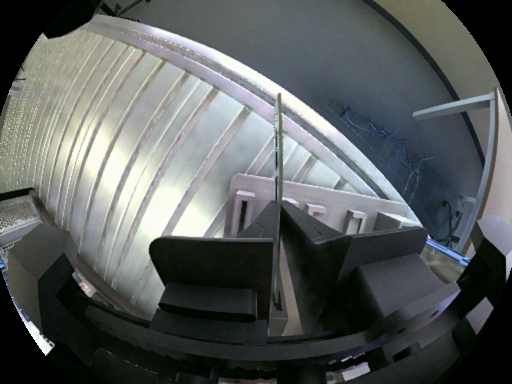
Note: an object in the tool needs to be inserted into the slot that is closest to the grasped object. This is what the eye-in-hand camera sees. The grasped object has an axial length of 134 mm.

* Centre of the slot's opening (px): [276, 296]

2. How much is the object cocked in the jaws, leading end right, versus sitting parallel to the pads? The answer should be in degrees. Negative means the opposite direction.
0
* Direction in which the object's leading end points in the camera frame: [0.02, 0.98, 0.22]
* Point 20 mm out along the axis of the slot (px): [282, 277]

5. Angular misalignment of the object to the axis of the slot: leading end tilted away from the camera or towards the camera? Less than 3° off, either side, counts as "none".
Away

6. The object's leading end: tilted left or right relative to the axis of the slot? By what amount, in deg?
Right, 9°
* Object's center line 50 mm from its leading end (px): [277, 233]
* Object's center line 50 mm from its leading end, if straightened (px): [289, 231]
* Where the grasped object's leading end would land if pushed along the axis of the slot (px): [273, 296]
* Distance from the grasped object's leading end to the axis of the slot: 2.9 mm
